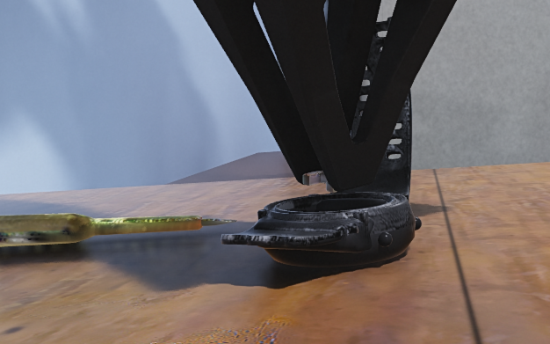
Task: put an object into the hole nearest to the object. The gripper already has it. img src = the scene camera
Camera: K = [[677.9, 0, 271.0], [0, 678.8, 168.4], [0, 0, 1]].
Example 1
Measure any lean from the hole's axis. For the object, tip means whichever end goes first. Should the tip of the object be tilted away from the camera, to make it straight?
No
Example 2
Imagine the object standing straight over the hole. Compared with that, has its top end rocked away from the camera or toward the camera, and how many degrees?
Toward the camera, 8 degrees.
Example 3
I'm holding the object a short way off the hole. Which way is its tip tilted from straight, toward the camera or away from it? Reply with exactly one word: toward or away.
away
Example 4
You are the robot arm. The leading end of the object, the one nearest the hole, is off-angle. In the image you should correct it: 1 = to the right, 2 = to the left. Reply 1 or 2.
1
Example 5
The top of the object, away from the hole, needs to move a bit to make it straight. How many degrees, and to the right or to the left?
4° to the left
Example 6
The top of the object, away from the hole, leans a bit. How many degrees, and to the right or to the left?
4° to the right
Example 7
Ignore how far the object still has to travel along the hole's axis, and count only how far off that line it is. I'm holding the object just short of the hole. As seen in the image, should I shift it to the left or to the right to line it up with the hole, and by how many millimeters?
To the right, 0.8 mm
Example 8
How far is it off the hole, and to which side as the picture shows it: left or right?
0.8 mm to the left
